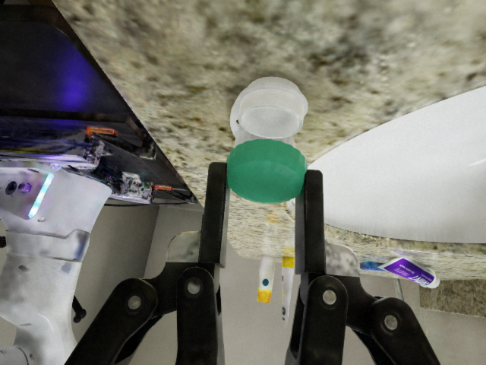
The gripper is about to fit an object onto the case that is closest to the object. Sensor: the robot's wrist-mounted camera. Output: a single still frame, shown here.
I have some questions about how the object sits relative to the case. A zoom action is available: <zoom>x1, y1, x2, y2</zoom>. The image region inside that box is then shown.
<zoom>170, 90, 300, 220</zoom>
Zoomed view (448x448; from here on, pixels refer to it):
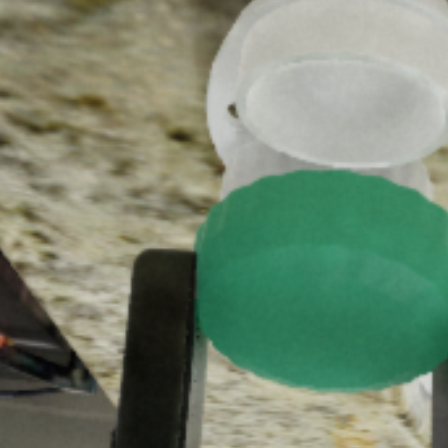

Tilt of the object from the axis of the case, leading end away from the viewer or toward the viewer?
away

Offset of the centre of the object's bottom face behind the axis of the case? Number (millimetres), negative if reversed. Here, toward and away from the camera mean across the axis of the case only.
-0.1

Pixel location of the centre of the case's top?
(344, 116)

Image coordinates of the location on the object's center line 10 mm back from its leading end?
(325, 334)

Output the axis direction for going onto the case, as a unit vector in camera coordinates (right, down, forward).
[0.13, -0.94, 0.32]

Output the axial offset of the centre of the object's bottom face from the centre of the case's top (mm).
19.1 mm

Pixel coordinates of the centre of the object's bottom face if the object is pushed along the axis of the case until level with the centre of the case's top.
(350, 116)
